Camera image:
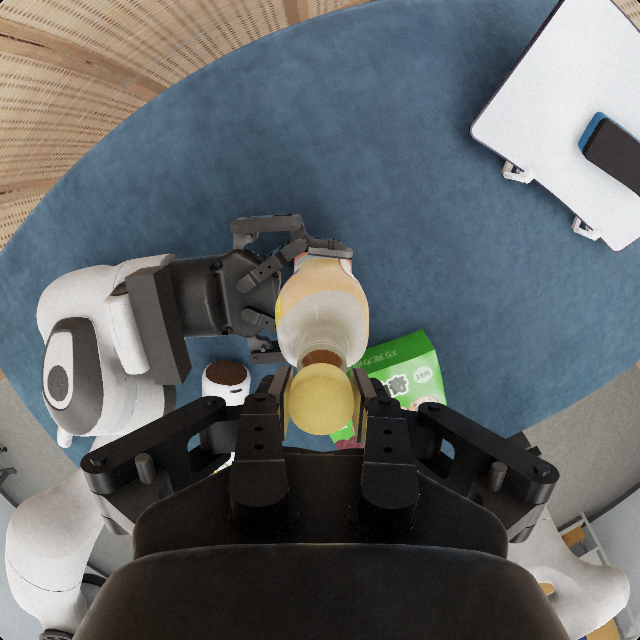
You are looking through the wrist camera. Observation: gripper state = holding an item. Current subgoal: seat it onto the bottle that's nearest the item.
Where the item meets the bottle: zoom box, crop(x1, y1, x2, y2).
crop(260, 310, 380, 430)
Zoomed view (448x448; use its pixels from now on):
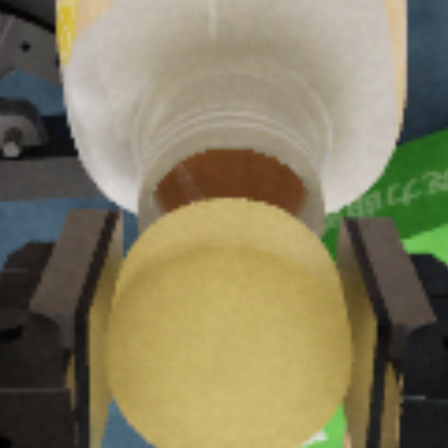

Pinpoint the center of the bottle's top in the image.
[231, 220]

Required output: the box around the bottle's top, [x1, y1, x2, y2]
[136, 138, 325, 295]

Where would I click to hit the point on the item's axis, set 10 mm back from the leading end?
[228, 335]

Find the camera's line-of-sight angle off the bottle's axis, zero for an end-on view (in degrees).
34

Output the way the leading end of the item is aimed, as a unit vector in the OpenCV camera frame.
[0.00, -0.18, 0.98]

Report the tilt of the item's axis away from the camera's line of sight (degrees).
23

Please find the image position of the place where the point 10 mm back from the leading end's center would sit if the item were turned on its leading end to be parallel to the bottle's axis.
[227, 352]

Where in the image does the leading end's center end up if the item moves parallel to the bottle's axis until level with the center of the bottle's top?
[228, 272]

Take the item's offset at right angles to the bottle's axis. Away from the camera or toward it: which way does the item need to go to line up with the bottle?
toward

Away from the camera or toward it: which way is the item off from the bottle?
away

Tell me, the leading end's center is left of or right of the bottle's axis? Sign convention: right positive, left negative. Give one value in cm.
-0.02

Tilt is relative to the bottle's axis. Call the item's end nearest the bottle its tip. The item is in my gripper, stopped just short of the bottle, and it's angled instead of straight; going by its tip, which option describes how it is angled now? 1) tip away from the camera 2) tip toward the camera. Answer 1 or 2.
1

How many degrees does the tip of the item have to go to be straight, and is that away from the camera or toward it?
14°, toward the camera

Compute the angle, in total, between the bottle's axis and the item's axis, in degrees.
14
